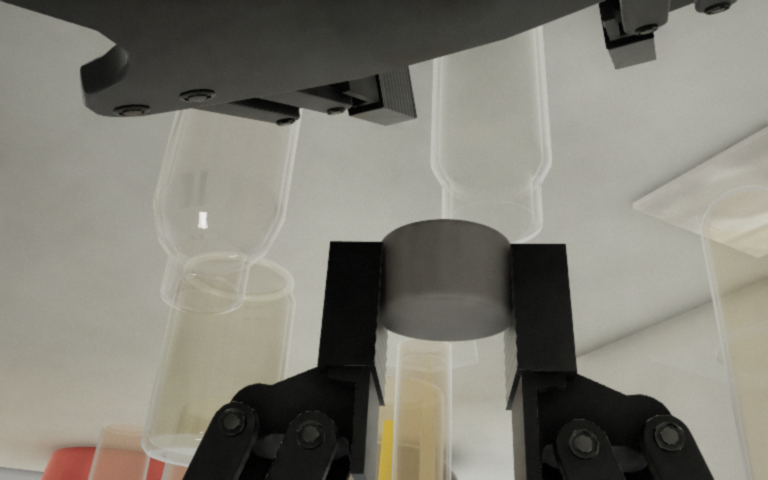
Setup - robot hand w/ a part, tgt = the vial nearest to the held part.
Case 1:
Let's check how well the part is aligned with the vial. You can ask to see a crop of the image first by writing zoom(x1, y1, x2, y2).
zoom(260, 130, 610, 480)
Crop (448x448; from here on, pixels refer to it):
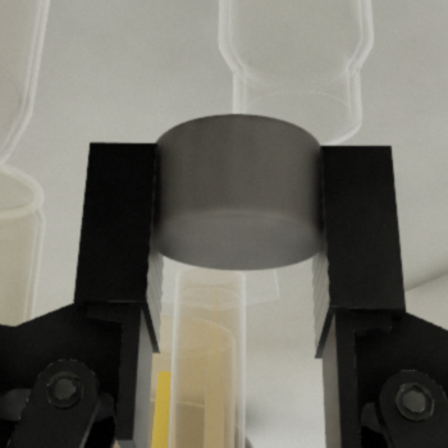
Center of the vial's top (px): [297, 131]
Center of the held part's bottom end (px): [236, 150]
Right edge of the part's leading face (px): [322, 150]
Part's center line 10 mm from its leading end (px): [235, 228]
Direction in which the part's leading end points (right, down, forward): [0.05, -0.90, 0.43]
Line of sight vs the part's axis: 65 degrees
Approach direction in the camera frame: [0.05, -0.88, 0.47]
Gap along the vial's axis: 4.7 mm
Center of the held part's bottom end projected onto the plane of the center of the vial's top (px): [237, 116]
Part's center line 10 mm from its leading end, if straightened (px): [235, 226]
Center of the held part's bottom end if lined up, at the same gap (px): [298, 164]

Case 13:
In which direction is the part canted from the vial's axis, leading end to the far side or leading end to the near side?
Near side

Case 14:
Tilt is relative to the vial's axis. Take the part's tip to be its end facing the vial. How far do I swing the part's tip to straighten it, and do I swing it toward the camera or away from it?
3°, away from the camera

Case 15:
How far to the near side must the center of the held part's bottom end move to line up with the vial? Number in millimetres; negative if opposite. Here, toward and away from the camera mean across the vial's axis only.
-3.9
